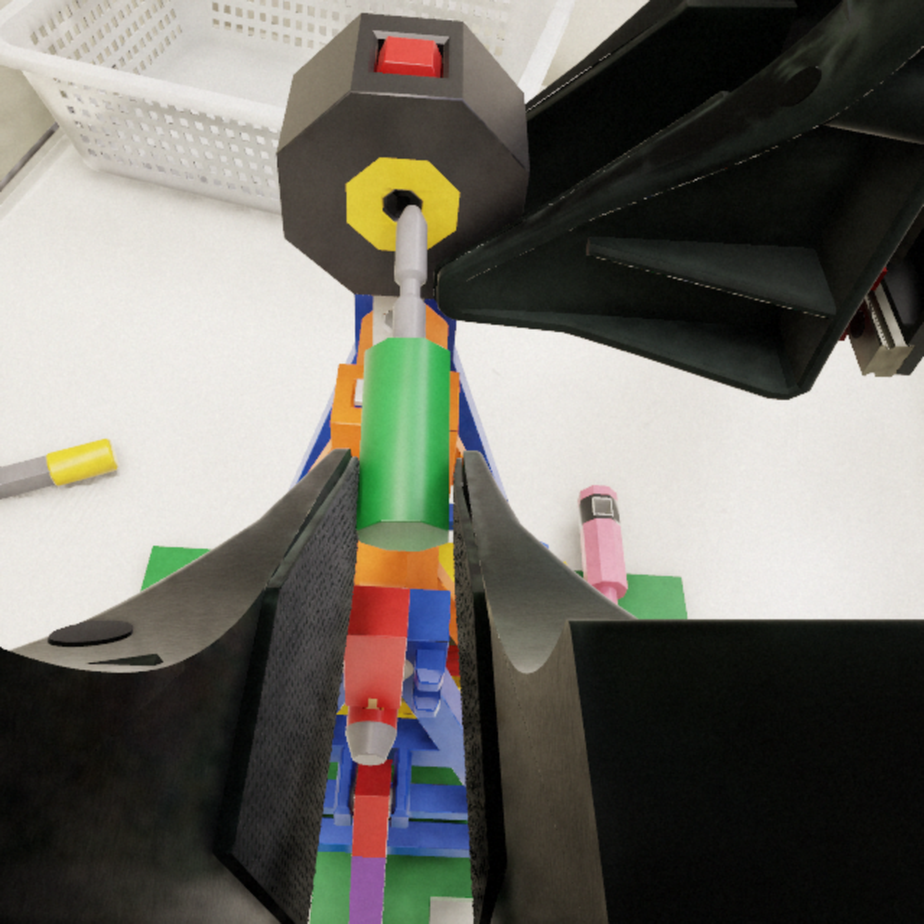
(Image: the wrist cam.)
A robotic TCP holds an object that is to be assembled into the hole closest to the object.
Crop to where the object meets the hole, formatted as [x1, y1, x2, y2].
[330, 130, 540, 340]
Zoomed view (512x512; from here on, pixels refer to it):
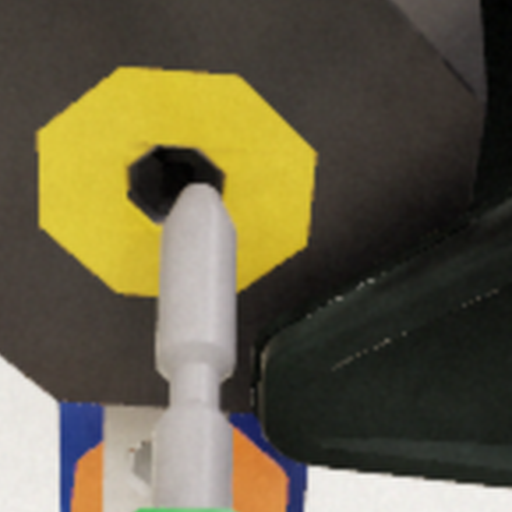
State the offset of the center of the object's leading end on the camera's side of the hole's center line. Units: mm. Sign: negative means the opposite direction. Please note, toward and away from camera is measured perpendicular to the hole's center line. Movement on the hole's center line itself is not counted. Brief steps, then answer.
Leading end at [200, 193], hole at [176, 188]
Gap along the axis ≈ 3.2 mm
Pushed straight in, it lands at [201, 168]
Its miss has a component of 22.6 px closer to the camera
Scale that way ≈ 10.3 px/mm
Offset = 22.6 / 10.3 = 2.2 mm
Answer: 2.2
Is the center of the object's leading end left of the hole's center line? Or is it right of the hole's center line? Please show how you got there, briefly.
Leading end at [200, 193], hole at [176, 188]
Gap along the axis ≈ 3.2 mm
Pushed straight in, it lands at [201, 168]
Its miss has a component of 24.2 px right
Scale that way ≈ 12.45 px/mm
Offset = 24.2 / 12.45 = 1.9 mm
Answer: right
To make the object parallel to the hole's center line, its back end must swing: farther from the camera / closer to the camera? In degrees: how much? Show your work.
If it were straight, the object would be seen about 37° from end-on
It's seen about 51° from end-on
Its back end leans 51 - 37 = 14° farther from the camera, so its leading end points closer to the camera
Answer: closer, 14°
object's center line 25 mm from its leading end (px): [192, 462]
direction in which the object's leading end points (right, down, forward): [0.00, -0.92, 0.40]
